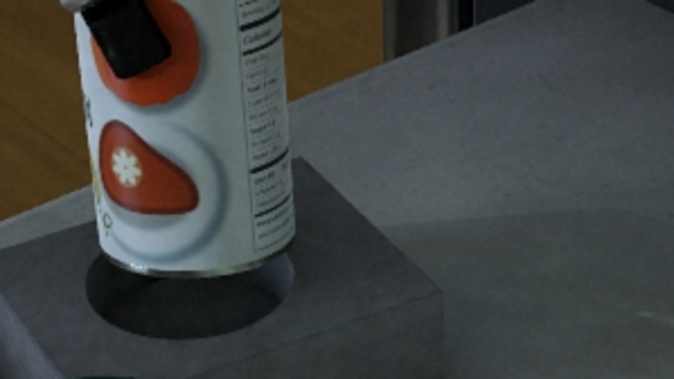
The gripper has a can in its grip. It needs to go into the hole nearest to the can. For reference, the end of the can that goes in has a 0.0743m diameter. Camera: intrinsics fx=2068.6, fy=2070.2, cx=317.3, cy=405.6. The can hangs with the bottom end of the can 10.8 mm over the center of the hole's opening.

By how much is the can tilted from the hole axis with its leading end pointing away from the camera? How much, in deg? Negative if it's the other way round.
-11

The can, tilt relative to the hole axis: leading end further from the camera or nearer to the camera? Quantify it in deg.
nearer, 11°

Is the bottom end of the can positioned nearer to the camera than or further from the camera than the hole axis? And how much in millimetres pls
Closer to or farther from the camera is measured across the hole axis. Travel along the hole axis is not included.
further, 7.3 mm

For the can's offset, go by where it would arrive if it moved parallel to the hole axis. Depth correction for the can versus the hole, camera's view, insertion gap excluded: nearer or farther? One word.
nearer

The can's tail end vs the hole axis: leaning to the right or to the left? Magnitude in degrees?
right, 1°
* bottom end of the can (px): (198, 241)
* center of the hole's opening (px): (189, 277)
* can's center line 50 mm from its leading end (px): (187, 114)
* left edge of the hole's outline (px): (83, 287)
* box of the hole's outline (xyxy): [85, 220, 293, 339]
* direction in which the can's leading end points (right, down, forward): [0.05, 0.89, 0.45]
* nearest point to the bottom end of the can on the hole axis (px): (186, 253)
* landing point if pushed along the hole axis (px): (200, 265)
